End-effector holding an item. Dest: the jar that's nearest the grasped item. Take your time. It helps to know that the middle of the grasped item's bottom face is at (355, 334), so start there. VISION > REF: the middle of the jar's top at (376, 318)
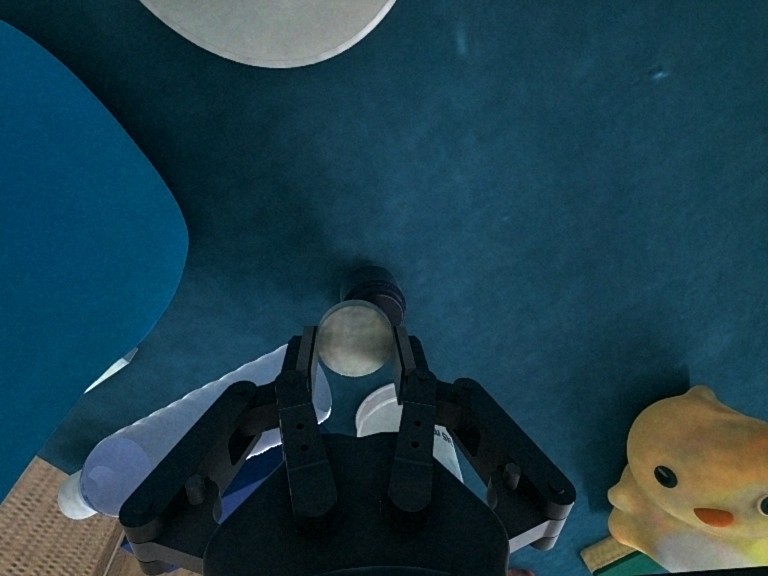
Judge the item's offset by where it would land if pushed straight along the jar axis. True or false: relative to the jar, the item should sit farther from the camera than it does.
True
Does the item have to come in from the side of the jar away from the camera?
No
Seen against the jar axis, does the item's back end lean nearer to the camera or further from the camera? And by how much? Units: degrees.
Nearer, 12°
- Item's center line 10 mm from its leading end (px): (355, 342)
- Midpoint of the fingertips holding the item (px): (355, 346)
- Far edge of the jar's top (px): (381, 341)
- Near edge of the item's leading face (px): (347, 300)
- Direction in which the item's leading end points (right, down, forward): [-0.09, -0.27, 0.96]
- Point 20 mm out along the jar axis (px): (382, 337)
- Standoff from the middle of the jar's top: 19 mm
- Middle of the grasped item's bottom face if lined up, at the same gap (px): (381, 336)
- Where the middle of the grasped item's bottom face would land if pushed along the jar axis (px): (351, 316)
